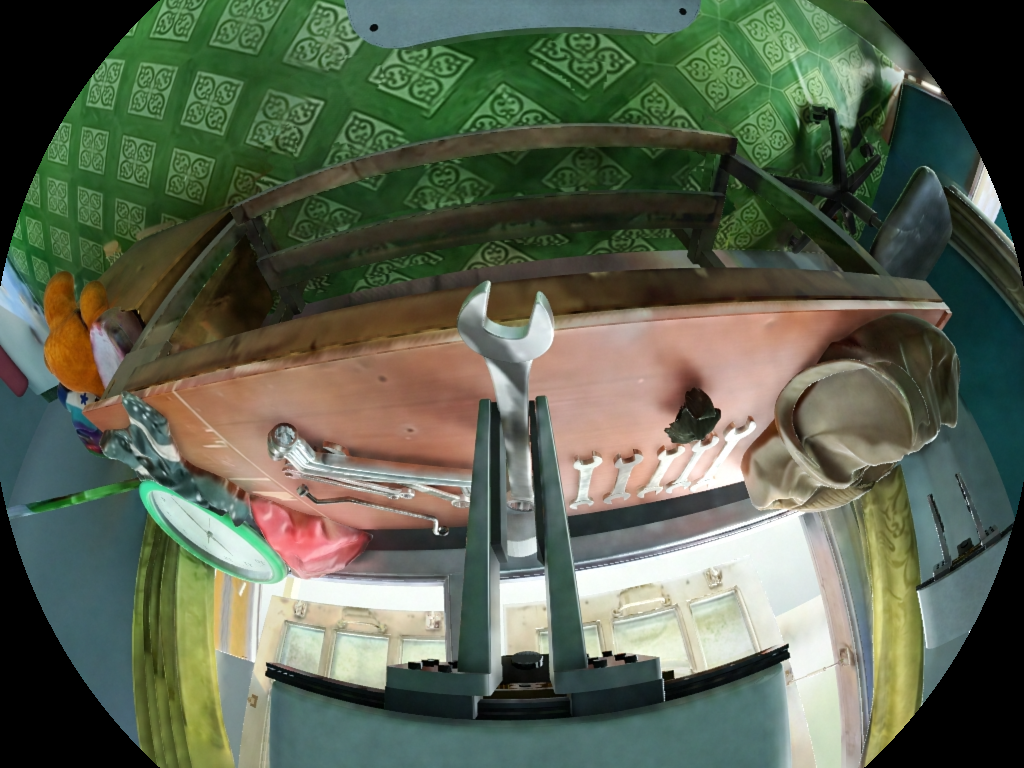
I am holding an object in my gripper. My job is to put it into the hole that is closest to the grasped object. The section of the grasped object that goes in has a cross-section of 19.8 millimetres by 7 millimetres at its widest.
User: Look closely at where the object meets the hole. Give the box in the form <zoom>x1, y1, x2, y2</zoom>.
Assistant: <zoom>470, 460, 570, 560</zoom>
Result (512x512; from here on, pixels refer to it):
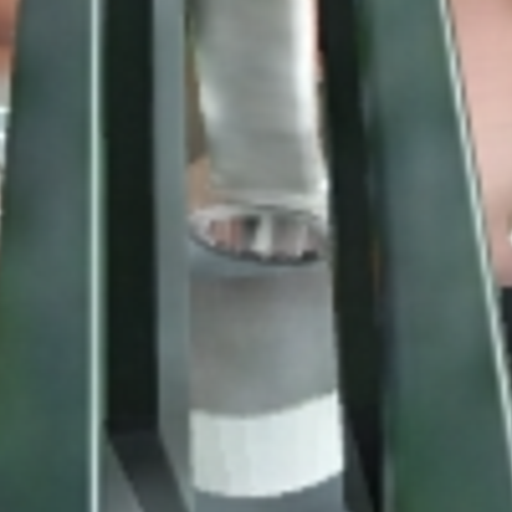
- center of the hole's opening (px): (236, 234)
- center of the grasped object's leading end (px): (271, 239)
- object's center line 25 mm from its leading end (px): (264, 158)
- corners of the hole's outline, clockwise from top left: (133, 201), (331, 181), (342, 266), (140, 286)
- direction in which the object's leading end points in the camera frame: [0.06, 0.63, 0.77]
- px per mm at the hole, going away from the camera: 7.9
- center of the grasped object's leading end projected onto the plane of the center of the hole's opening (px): (272, 251)
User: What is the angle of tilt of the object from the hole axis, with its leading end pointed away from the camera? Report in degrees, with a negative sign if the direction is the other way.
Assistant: -1
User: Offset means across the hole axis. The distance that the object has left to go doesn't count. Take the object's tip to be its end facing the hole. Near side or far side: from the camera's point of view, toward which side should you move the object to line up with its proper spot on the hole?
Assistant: Far side
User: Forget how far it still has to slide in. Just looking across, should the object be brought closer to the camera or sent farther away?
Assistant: farther away
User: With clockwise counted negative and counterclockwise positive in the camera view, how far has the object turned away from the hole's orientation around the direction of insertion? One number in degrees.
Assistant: -12°
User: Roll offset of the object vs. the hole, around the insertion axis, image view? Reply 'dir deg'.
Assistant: cw 12
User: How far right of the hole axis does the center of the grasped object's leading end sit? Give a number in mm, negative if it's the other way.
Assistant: 4.0
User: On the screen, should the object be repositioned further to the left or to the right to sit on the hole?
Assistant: It should be repositioned further to the left.
